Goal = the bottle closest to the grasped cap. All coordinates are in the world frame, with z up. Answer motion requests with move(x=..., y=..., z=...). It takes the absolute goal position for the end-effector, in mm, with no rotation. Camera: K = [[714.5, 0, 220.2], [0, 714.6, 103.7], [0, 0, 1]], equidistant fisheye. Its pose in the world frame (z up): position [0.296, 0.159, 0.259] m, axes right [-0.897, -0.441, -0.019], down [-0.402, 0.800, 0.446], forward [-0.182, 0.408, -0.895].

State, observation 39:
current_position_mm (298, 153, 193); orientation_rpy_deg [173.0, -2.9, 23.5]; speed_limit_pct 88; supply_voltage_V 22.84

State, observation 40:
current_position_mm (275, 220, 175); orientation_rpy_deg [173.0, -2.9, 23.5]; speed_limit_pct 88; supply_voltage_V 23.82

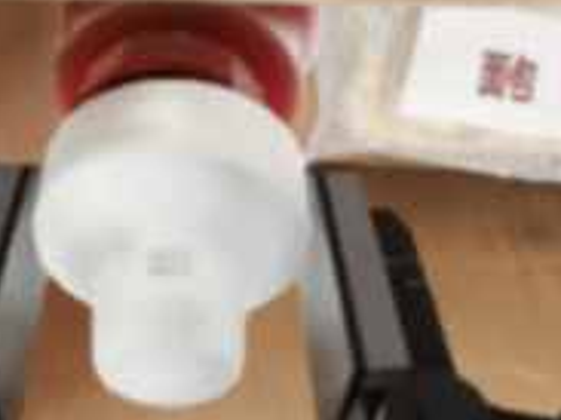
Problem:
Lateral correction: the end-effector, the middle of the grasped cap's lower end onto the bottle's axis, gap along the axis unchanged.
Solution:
move(x=277, y=221, z=175)
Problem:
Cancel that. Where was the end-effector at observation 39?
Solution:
(298, 153, 193)
